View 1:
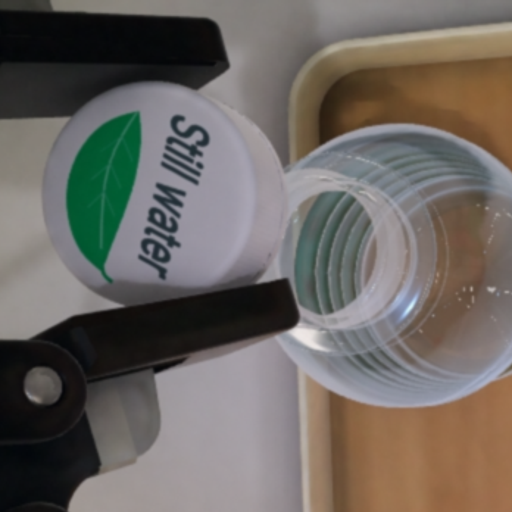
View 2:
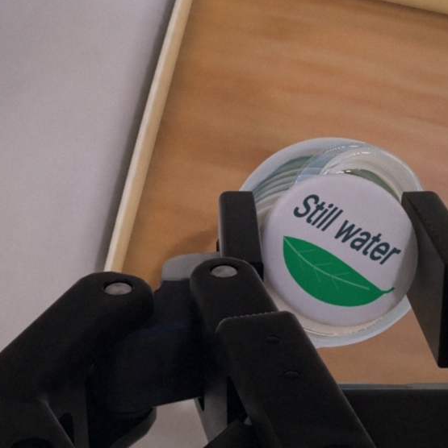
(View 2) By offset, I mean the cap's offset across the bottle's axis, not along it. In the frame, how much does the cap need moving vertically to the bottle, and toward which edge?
14.4 mm, toward the top edge
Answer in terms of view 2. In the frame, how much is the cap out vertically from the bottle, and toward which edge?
14.4 mm, toward the bottom edge
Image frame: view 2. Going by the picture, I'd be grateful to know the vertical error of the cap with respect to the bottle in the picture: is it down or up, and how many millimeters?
Down, 14.4 mm
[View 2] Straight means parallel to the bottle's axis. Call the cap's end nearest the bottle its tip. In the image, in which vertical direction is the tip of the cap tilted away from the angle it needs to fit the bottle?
Down
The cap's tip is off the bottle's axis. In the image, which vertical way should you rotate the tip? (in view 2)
Up
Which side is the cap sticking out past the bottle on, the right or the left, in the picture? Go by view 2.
left
